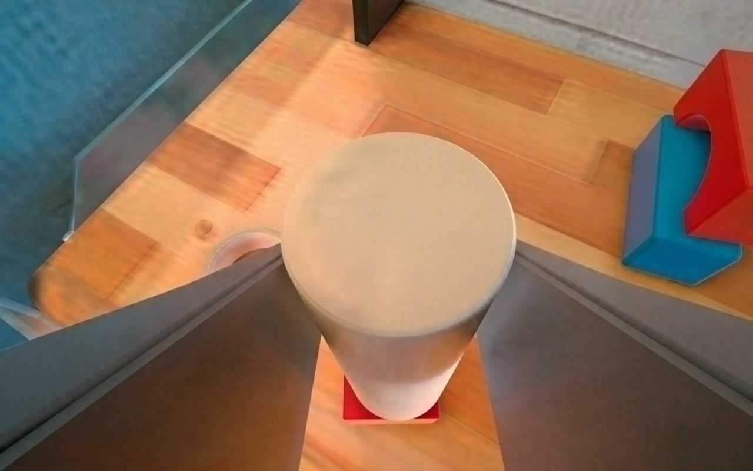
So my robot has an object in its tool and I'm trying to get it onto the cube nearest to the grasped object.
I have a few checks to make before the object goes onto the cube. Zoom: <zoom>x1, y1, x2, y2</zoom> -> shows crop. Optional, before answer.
<zoom>200, 140, 520, 460</zoom>
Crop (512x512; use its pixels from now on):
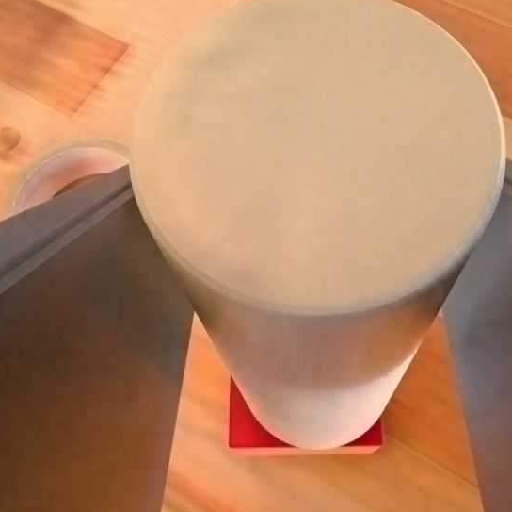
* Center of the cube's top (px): [304, 368]
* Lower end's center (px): [316, 367]
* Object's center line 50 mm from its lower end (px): [315, 286]
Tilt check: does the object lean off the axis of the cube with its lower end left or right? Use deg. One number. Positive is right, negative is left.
0
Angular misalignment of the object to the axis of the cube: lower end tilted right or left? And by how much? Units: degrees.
0°
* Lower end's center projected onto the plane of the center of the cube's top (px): [315, 369]
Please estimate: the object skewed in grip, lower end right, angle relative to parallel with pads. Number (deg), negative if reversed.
0
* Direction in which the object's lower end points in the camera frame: [0.04, 0.48, 0.88]
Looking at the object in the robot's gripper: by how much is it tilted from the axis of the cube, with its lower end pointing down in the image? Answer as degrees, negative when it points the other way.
2
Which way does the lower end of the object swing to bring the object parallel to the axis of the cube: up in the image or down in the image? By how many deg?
Up, 2°
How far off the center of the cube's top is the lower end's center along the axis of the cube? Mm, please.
Unclear when looking along the axis: probably 0 to 13 mm. A look from the side would settle it.
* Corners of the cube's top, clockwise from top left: [230, 297], [374, 294], [385, 446], [227, 449]
